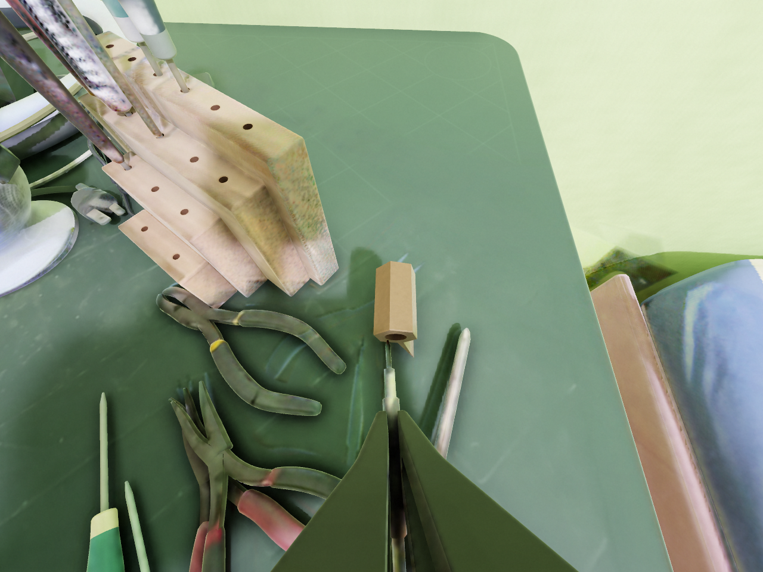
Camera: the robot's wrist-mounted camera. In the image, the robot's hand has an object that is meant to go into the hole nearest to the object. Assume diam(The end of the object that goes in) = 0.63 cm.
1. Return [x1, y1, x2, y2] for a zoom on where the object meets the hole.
[340, 300, 440, 400]
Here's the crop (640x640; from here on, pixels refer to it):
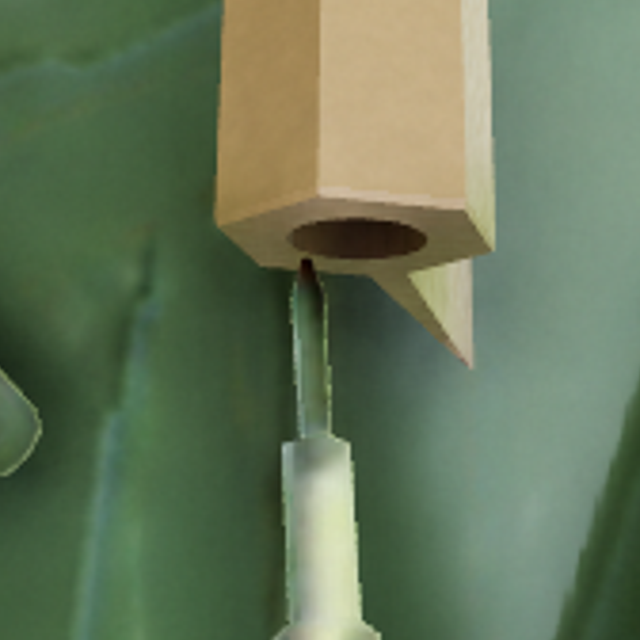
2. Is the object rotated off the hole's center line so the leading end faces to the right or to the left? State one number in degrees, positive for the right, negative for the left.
-4
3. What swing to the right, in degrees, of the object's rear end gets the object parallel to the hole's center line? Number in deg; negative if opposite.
-4
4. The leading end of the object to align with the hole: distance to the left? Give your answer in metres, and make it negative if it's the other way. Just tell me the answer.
-0.0033
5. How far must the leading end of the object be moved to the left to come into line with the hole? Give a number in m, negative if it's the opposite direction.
-0.0033
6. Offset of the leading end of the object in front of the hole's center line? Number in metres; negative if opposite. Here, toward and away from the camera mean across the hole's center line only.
-0.0033
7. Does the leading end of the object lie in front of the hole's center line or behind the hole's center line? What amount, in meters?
Behind, 0.0033 m
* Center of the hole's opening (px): (357, 239)
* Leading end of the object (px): (306, 259)
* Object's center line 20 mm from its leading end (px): (322, 580)
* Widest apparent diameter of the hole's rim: 142 px
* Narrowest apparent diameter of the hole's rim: 42 px
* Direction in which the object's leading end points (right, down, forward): [-0.04, -0.88, 0.48]
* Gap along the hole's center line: 0.0004 m
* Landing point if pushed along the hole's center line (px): (306, 253)
